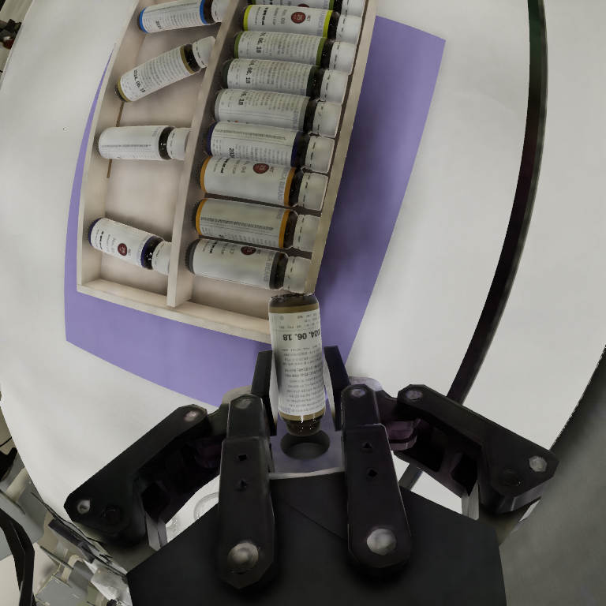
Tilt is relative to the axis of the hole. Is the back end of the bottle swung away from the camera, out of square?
Yes

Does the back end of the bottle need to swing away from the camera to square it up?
No

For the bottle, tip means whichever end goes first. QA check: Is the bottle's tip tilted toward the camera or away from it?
The tip is tilted 10° toward the camera.

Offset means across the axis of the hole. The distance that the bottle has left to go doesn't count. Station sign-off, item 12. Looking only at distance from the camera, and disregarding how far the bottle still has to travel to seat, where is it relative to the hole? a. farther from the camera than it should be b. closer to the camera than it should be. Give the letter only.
b

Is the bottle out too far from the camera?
No

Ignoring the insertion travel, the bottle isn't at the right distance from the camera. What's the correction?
Move it farther from the camera.
